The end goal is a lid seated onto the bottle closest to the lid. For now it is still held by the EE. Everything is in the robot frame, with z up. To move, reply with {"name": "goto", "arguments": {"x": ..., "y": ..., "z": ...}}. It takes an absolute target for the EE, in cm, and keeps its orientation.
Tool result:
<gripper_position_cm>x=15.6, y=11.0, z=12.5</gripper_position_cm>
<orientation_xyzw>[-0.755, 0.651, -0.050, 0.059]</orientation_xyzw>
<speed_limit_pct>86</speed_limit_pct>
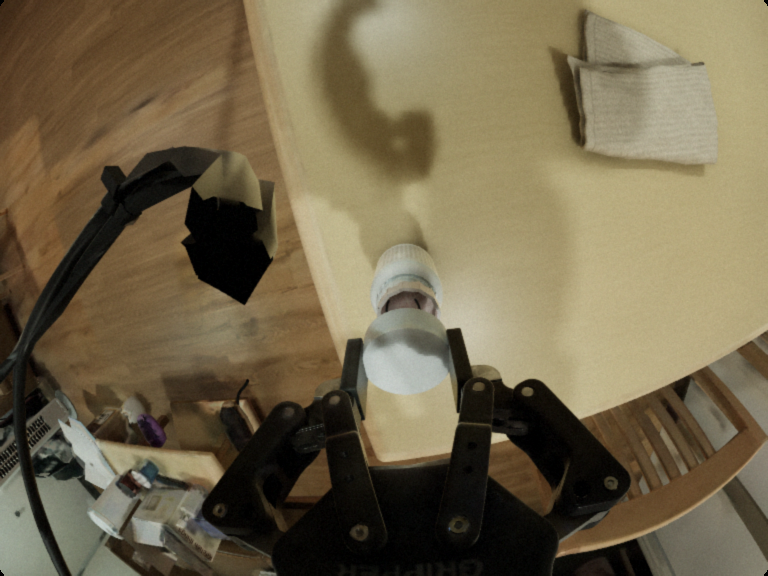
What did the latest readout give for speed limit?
86%
